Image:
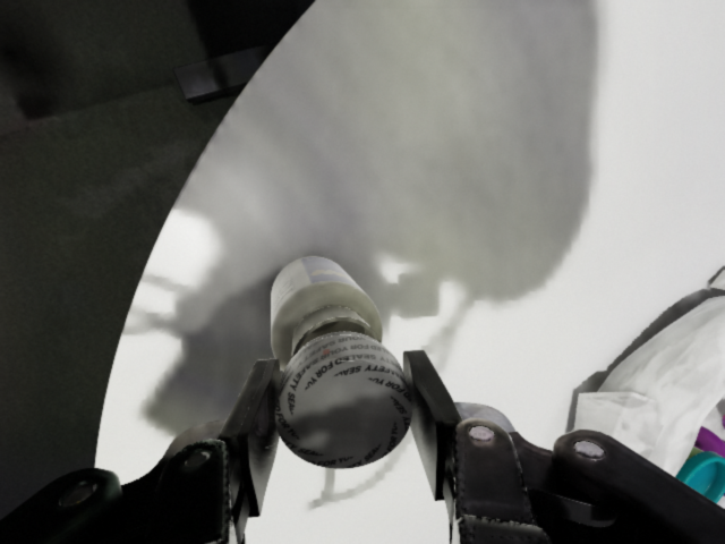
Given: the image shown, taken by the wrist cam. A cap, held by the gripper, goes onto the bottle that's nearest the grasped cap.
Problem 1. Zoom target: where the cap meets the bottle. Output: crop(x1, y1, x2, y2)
crop(240, 260, 450, 470)
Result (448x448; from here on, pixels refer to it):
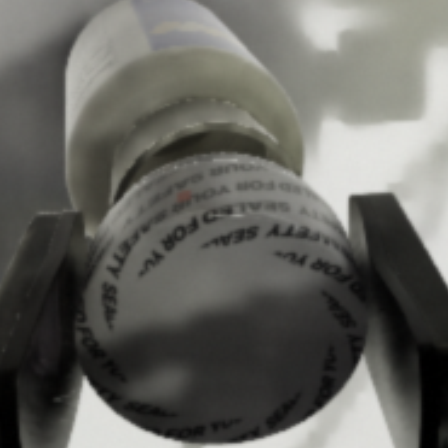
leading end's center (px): (220, 255)
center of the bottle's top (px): (211, 216)
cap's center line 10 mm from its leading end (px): (221, 299)
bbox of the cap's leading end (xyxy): [100, 151, 337, 349]
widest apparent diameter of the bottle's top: 202 px
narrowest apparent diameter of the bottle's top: 176 px
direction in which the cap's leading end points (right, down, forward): [-0.07, -0.34, 0.94]
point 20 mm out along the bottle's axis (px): (238, 284)
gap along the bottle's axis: 7.3 mm
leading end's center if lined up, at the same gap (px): (220, 238)
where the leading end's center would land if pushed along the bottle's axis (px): (211, 232)
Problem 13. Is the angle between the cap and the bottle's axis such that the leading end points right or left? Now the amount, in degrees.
12° right
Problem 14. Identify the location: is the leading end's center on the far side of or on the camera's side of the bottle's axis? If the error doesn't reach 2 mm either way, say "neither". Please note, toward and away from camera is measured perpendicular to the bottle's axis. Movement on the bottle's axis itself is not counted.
far side
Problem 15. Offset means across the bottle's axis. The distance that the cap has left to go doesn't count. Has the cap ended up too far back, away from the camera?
Yes
